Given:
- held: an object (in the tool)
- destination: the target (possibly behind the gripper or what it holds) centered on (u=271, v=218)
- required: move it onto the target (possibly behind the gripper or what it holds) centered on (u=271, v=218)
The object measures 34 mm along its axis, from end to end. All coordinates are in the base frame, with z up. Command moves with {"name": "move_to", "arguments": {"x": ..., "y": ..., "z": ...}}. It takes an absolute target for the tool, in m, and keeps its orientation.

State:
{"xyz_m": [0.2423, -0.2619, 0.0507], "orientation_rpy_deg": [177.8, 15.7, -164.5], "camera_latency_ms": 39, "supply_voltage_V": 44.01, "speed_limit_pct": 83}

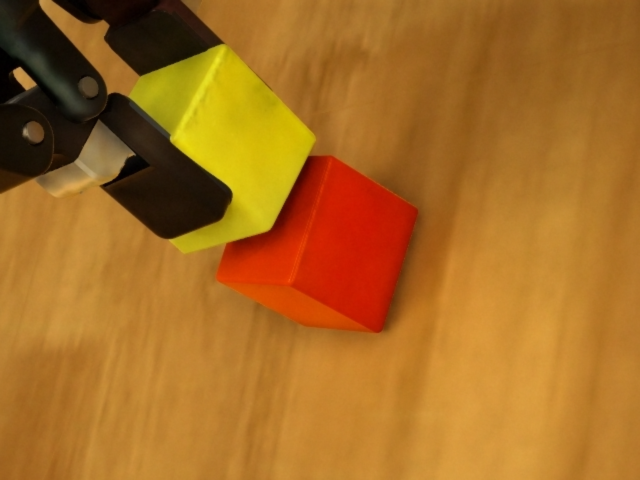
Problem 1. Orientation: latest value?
[177.8, 15.7, -164.5]
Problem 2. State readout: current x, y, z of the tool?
[0.2423, -0.2619, 0.0507]
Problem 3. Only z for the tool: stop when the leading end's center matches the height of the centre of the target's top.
{"name": "move_to", "arguments": {"x": 0.2423, "y": -0.2619, "z": 0.0444}}
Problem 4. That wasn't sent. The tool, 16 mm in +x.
{"name": "move_to", "arguments": {"x": 0.2583, "y": -0.2619, "z": 0.0507}}
